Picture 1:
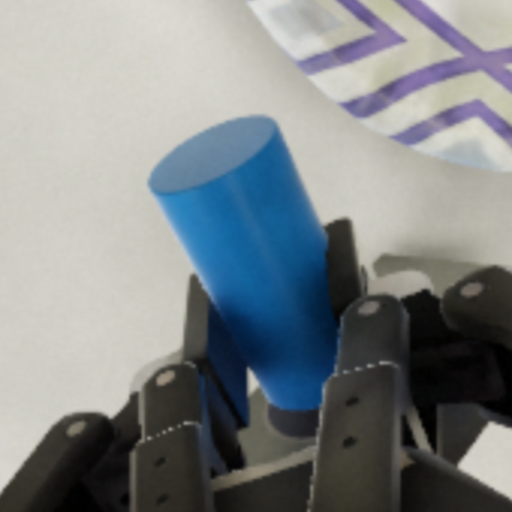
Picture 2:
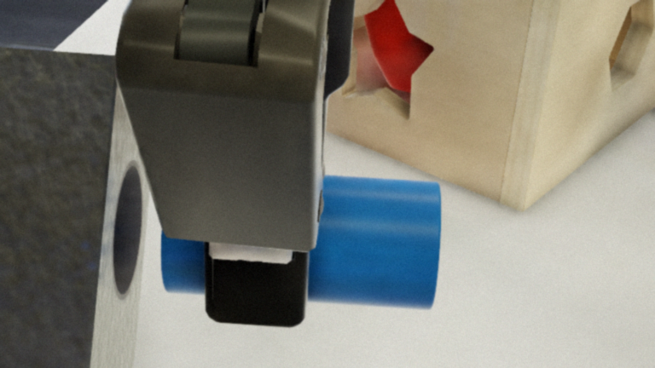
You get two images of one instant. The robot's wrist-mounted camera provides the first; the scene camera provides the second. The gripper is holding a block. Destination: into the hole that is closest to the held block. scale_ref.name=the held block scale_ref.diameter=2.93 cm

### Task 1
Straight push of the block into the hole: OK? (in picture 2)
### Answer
Not yet. Move the block 1 mm down in the image and 5 mm farther from the camera. Then push it straight in.
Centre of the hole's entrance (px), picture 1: (322, 395)
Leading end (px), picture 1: (319, 368)
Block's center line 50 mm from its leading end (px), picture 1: (231, 194)
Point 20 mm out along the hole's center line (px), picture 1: (293, 335)
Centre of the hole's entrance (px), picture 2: (128, 230)
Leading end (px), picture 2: (172, 229)
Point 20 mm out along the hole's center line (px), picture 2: (213, 236)
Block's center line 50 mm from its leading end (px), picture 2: (390, 243)
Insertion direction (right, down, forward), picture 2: [-1.00, -0.07, 0.03]
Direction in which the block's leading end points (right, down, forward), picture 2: [-1.00, -0.06, 0.02]
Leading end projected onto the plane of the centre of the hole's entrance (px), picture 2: (124, 225)
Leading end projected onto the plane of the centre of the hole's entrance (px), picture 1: (335, 401)
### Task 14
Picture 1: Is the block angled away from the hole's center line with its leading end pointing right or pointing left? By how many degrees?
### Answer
Right, 1°
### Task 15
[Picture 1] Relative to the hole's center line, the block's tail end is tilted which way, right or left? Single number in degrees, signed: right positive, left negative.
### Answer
-1
